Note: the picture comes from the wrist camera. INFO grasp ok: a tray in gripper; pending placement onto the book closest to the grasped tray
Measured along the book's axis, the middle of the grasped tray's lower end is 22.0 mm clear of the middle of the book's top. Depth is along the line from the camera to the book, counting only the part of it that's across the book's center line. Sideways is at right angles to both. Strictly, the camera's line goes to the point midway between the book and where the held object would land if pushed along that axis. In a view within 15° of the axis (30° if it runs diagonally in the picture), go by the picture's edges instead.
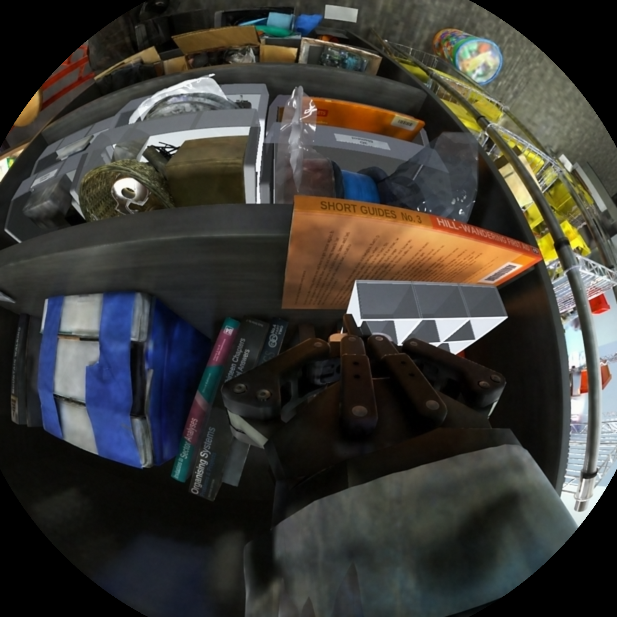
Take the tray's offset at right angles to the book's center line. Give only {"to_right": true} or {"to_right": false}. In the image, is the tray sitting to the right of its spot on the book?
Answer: {"to_right": false}
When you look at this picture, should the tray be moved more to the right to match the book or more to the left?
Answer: right
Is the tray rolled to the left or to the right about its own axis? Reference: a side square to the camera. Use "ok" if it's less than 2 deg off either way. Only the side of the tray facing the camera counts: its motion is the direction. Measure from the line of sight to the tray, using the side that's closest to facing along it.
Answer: Right
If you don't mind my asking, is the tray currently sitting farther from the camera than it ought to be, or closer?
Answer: farther
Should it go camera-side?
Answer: Yes.
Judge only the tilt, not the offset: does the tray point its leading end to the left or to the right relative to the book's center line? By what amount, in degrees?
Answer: 2 deg left
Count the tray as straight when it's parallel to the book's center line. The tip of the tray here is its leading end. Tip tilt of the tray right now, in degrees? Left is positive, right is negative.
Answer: +2°
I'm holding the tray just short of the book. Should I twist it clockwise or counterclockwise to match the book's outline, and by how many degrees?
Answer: Clockwise, 9 degrees.
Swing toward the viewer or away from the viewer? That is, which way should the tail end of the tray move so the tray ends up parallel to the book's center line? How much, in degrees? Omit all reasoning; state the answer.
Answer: 10 deg away
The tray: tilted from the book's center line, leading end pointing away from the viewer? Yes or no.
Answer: Yes
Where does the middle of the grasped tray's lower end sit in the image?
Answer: (414, 312)
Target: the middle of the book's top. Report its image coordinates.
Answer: (415, 282)
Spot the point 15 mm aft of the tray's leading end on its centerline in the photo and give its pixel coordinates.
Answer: (417, 328)
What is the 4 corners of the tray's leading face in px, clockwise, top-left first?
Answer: (355, 279), (495, 284), (446, 331), (340, 334)
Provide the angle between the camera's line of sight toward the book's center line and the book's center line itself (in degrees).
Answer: 69
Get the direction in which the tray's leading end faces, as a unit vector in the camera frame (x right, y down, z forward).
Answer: [0.00, -0.88, 0.48]
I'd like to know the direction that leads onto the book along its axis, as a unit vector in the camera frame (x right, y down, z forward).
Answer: [-0.04, -0.95, 0.31]
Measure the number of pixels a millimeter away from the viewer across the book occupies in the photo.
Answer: 0.4
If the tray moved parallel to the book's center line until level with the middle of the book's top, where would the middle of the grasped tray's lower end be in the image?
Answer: (409, 288)
